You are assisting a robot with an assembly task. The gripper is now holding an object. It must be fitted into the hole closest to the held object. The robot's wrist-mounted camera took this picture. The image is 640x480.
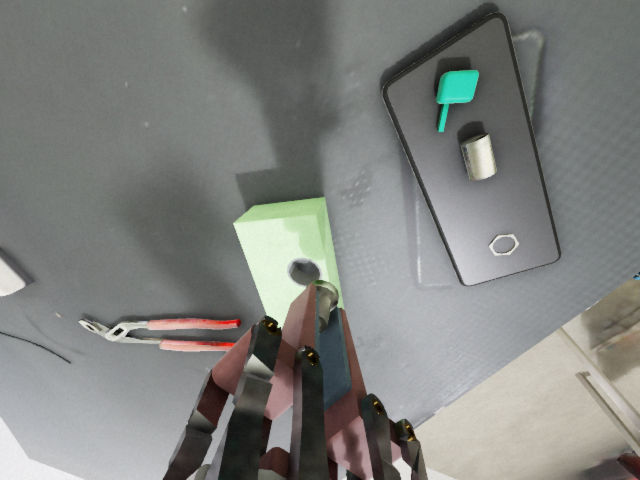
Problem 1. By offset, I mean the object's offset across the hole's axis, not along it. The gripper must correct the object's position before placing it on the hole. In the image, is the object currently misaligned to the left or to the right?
To the right
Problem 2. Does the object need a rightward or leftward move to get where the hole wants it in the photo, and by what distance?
Leftward, 17.5 mm
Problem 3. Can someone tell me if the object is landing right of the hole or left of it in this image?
It's landing right of it.
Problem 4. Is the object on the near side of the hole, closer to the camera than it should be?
Yes
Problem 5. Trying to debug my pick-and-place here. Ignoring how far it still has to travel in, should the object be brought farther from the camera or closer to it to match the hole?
Farther
